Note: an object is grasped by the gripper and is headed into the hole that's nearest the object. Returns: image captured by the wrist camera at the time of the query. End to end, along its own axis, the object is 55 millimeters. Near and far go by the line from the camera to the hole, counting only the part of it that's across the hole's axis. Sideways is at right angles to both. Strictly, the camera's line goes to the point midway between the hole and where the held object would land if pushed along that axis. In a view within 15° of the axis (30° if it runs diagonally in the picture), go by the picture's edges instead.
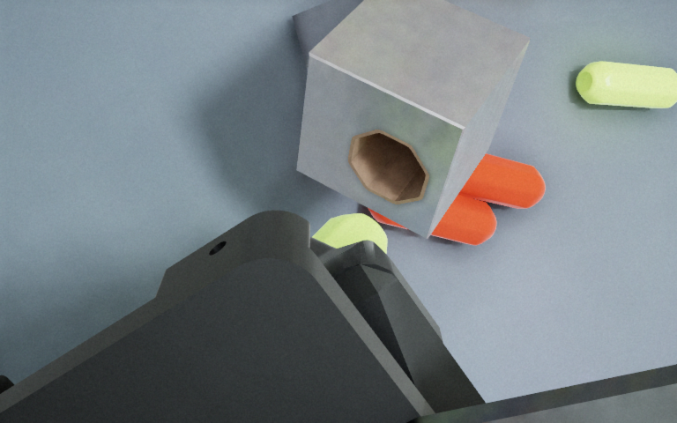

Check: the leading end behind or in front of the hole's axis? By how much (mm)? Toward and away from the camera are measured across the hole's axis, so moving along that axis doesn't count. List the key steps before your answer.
Leading end at (371,228), hole at (387,168)
Gap along the axis ≈ 13.1 mm
Pushed straight in, it lands at (394,197)
Its miss has a component of 19.1 px away from the viewer
Scale that way ≈ 2.45 px/mm
Offset = 19.1 / 2.45 = 7.8 mm
So: 7.8 mm behind

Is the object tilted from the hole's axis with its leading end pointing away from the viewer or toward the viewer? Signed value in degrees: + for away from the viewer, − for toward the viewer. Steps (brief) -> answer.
Leading end at (371,228)
10 mm back along its center line: (346,254)
If it were straight, that would be at (352,253)
The difference has a component of 4.9 px away from the viewer
At about 2.24 px/mm, that's 4.9 / 2.24 = 2.2 mm
Its back end leans asin(2.2 / 10) = 13° that way, so its leading end points toward the viewer
So: -13

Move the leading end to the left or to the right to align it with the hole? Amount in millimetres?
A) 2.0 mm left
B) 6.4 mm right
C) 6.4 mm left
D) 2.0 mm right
C

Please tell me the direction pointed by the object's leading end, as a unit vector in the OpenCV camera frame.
[0.65, -0.65, 0.40]

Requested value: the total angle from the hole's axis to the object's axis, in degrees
14
